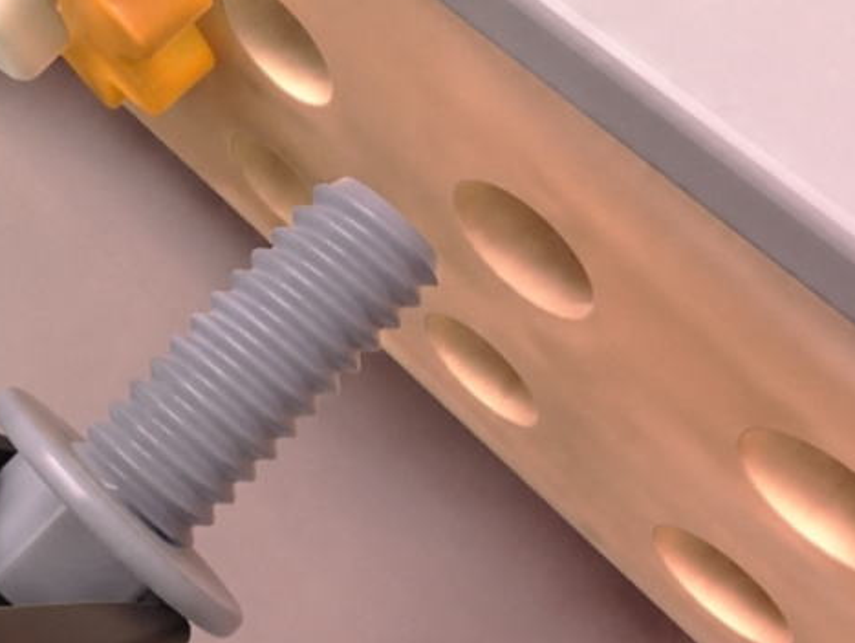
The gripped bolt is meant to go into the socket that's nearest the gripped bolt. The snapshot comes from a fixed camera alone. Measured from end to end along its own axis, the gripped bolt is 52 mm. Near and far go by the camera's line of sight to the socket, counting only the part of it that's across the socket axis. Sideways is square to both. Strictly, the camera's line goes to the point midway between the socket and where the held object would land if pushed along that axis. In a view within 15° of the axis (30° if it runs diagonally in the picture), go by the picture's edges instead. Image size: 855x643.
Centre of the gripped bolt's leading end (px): [393, 222]
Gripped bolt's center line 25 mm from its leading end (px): [222, 401]
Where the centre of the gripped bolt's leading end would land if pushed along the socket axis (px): [441, 180]
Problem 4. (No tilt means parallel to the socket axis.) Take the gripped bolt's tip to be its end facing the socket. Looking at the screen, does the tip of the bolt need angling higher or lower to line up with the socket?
Lower
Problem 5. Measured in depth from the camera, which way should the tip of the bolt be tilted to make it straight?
Away from the camera
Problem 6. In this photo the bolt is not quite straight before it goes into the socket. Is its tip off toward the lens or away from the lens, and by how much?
Toward the lens, 11.0°
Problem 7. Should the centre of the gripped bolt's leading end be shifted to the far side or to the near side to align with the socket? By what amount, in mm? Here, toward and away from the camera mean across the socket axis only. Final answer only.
2.4 mm to the near side
